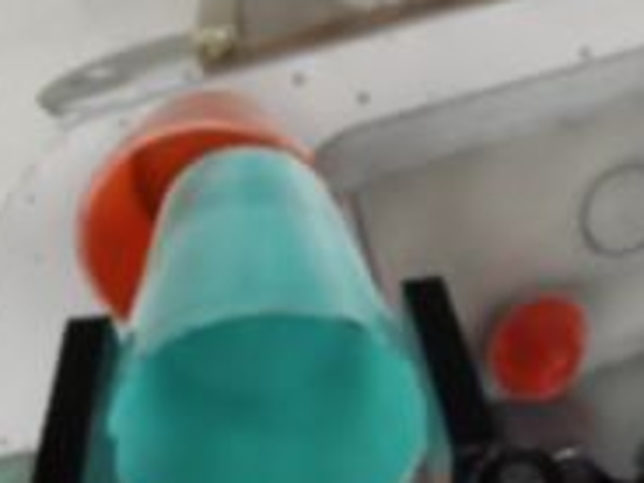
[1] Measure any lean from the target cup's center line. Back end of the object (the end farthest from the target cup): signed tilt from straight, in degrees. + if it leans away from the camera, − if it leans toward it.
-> 2°
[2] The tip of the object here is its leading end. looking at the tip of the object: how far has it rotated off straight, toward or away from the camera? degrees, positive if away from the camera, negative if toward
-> -2°
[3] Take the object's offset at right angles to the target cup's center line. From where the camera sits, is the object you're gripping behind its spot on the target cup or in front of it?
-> In front
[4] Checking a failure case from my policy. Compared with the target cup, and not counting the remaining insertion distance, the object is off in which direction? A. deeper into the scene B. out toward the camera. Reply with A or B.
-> B
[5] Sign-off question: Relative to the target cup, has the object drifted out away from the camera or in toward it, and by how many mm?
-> In toward the camera, 6 mm
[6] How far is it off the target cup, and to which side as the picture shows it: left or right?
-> 8 mm to the right
